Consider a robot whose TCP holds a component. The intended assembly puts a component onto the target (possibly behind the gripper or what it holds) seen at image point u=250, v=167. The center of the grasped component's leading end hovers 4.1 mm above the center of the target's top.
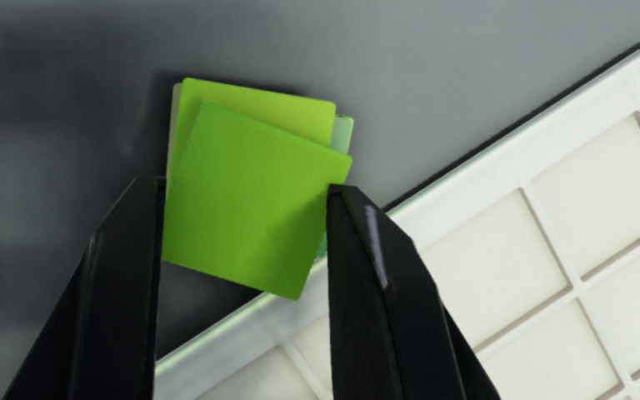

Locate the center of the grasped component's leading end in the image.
[250, 201]
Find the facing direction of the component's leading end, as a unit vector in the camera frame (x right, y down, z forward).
[-0.22, -0.16, 0.96]
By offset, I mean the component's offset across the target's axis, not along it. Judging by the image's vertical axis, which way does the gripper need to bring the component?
Up
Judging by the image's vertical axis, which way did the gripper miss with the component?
Down
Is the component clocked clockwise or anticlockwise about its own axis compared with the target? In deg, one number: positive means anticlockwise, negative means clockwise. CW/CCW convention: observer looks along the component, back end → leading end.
-12.2
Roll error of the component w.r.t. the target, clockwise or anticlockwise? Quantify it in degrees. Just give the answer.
Clockwise, 12.2 degrees
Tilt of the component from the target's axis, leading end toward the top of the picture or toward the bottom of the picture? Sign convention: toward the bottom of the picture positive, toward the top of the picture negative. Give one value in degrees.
2.6
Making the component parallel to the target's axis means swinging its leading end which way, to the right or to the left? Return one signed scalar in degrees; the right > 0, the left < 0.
2.2
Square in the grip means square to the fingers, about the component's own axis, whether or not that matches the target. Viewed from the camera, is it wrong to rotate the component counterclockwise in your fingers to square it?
No
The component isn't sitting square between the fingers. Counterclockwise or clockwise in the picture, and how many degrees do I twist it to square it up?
Counterclockwise, 15.1°
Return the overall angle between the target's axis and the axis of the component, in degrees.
3.4 degrees
